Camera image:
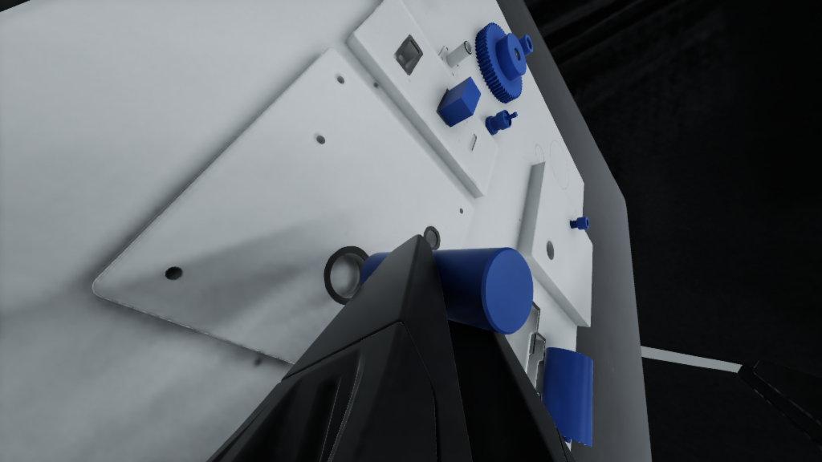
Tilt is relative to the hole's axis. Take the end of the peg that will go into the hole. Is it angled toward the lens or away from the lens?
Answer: Away from the lens
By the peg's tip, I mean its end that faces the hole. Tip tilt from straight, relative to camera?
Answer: 7° away from the camera.
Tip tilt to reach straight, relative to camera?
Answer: 7° toward the camera.
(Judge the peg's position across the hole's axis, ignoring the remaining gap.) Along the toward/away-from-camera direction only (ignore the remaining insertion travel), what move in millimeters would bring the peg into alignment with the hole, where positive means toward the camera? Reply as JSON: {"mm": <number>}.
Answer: {"mm": 1.8}
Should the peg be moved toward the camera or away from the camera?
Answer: toward the camera
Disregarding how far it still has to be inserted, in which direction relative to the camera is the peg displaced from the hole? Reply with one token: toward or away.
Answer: away
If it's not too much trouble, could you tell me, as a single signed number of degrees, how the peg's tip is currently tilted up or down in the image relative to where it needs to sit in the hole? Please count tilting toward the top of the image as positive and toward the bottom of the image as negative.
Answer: +3°
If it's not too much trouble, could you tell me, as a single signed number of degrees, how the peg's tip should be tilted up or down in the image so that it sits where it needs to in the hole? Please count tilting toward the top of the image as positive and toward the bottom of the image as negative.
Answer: -3°
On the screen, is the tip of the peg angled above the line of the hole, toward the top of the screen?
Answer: Yes
